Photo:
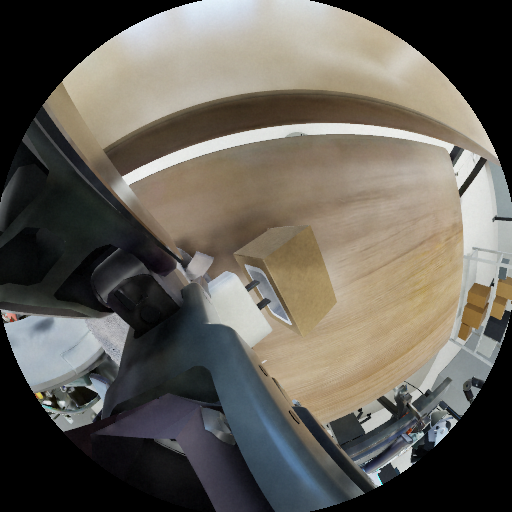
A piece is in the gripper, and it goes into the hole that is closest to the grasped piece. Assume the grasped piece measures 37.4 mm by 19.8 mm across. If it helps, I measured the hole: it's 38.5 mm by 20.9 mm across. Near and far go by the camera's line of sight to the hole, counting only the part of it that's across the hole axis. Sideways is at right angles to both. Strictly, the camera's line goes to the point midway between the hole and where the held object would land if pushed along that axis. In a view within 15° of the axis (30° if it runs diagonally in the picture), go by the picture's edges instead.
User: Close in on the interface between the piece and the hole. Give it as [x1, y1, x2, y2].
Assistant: [190, 200, 330, 340]
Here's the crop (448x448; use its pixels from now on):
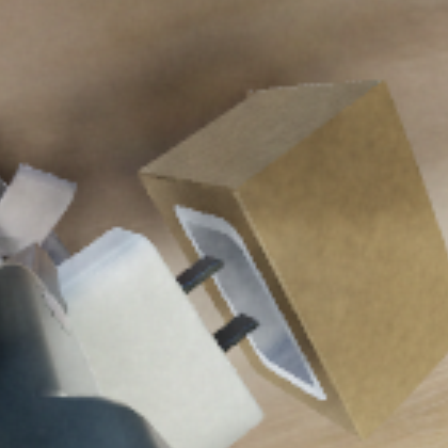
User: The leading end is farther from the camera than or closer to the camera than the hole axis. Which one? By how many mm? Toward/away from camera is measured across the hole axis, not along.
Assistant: Unclear from this view: probably between 21.0 mm closer and 11.0 mm closer. A closer look or another angle would help.
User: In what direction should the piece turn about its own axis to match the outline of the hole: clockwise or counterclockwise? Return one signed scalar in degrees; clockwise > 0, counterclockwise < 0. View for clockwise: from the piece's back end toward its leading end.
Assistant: 5
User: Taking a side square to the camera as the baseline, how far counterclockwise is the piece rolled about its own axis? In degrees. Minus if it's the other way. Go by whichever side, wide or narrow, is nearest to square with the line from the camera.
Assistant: -25
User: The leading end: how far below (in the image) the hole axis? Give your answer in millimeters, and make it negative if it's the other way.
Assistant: -4.4
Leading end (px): (233, 289)
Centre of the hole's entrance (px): (251, 306)
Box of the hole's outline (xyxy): [182, 219, 319, 391]
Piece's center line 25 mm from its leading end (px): (113, 380)
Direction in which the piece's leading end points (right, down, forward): [0.77, -0.54, 0.34]
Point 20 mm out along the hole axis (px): (171, 370)
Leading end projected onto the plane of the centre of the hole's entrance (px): (255, 272)
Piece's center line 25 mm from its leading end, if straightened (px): (114, 381)
